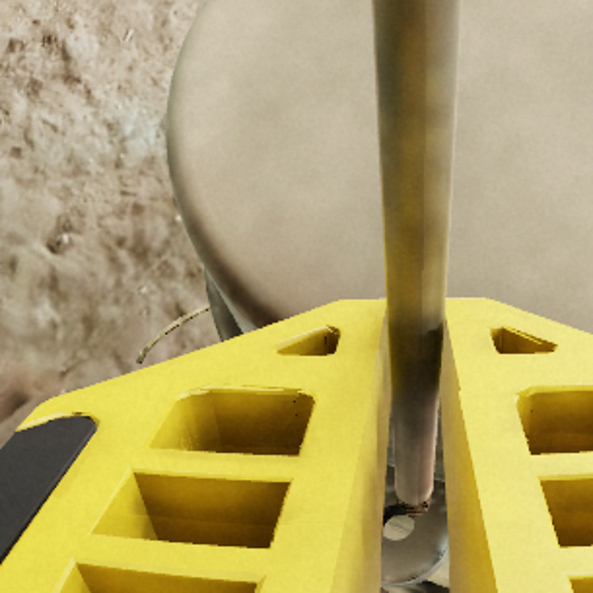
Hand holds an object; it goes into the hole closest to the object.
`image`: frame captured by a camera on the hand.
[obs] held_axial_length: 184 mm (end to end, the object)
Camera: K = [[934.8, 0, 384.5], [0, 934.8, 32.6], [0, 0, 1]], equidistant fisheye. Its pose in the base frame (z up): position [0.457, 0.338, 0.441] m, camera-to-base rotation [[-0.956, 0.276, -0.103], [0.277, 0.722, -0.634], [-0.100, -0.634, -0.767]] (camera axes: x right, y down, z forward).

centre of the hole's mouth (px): (395, 522)
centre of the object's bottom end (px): (413, 501)
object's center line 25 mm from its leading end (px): (414, 451)
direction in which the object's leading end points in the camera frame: [0.02, 0.70, 0.72]
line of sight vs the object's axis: 16 degrees
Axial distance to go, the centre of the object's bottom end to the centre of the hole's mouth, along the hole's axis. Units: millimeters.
Hard to tell when looking along the axis: roughly 0 to 11 mm. A look from the side would help.
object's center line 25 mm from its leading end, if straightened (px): (399, 466)
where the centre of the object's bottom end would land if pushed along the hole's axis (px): (416, 509)
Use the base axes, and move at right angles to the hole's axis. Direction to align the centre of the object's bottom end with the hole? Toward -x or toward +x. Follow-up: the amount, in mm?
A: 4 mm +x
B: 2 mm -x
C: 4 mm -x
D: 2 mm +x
A
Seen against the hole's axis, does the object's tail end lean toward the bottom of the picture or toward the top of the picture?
up
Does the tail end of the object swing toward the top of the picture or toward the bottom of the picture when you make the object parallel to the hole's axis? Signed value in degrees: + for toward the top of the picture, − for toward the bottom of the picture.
-5
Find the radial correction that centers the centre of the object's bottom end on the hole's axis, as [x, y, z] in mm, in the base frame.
[3.8, 1.1, 0.0]
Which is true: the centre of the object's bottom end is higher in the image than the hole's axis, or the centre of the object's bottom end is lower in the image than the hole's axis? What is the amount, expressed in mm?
2 mm higher
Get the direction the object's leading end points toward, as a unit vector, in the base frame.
[0.10, 0.06, -0.99]
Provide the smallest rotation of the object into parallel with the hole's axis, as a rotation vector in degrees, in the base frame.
[-3, 6, 0]
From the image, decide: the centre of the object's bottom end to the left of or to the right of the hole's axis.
right
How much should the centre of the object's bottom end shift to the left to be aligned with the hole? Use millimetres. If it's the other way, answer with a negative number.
3
